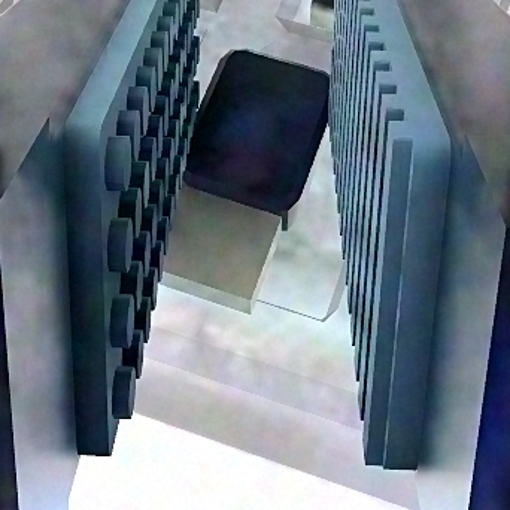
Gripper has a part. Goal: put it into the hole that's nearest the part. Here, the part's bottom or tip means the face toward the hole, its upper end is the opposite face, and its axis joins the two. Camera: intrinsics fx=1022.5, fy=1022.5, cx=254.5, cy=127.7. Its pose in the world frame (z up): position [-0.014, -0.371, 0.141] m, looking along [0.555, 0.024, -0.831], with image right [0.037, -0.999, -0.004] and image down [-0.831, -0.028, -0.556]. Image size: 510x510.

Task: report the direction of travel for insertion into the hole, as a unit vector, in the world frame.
[0.00, 0.00, -1.00]

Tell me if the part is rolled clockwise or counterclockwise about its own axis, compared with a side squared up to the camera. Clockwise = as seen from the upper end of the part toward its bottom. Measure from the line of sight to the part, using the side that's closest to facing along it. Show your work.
Across its bottom, its midline runs from (185, 170) to (303, 207)
Square to the camera, that would run from (181, 190) to (306, 186)
So it's rolled about 21° clockwise
Final answer: clockwise

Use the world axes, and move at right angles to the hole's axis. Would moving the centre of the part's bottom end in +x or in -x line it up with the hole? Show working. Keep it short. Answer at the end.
Move right ≈ 6.0 mm, along [0.02, -1.00, 0.00]
Move away from the camera ≈ 3.6 mm, along [1.00, 0.02, 0.00]
x: 6.0 × 0.02 + 3.6 × 1.0 = 3.7 mm
Final answer: +x

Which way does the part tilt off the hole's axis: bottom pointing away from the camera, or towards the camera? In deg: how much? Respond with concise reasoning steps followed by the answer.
Bottom at (244, 188)
10 mm back along its center line: (242, 147)
If it were straight, that would be at (242, 141)
The difference has a component of 5.7 px towards the camera
At about 7.87 px/mm, that's 5.7 / 7.87 = 0.7 mm
Its upper end leans asin(0.7 / 10) = 4° that way, so its bottom points away from the camera
Final answer: away, 4°

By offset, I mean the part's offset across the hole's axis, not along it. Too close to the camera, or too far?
Too close.

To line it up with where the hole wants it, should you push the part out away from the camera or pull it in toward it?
Push out

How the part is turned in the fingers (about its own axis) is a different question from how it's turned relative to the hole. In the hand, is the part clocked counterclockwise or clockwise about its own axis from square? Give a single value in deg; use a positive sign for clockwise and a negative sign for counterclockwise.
17

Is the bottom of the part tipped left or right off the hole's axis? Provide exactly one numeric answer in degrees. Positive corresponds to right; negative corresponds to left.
0

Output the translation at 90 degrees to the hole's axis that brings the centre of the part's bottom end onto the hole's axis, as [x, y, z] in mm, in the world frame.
[3.7, -5.9, 0.0]
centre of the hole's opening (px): (296, 167)
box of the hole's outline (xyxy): [163, 38, 413, 322]
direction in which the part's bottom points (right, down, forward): [0.00, 0.49, 0.87]
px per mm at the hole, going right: 8.5
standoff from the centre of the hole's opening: 1.2 mm
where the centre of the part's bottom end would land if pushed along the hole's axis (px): (244, 193)
